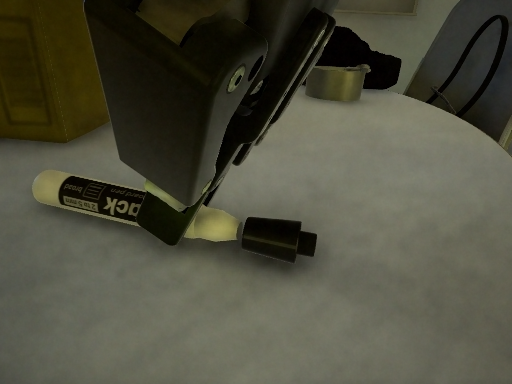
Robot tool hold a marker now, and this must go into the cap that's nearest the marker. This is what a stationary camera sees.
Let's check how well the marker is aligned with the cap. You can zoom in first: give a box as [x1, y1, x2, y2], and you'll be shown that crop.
[170, 170, 280, 280]
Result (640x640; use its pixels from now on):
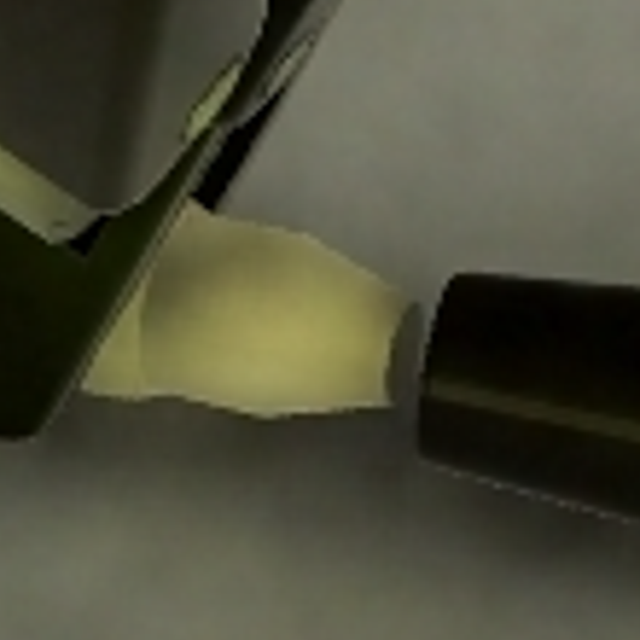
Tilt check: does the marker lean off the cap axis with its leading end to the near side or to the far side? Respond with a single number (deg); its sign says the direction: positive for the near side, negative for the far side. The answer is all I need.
+4
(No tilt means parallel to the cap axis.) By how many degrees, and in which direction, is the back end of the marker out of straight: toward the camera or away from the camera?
4°, away from the camera
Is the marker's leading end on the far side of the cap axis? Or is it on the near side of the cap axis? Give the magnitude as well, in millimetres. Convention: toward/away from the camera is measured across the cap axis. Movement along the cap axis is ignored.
Unclear from this view: probably between 5.0 mm to the near side and 6.0 mm to the far side. A closer look or another angle would help.
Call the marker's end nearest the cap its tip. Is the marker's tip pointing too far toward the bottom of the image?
Yes
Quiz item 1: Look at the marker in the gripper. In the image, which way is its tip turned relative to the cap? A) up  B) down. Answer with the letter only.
B
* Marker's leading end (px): x=405, y=353
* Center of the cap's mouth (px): x=446, y=368
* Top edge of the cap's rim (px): x=463, y=274
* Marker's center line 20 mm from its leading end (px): x=169, y=298
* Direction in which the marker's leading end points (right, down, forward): [0.95, 0.18, -0.26]
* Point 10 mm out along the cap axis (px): x=320, y=345
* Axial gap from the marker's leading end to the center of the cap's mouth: 3.4 mm
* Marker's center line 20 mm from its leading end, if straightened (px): x=159, y=309
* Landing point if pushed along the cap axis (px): x=448, y=360
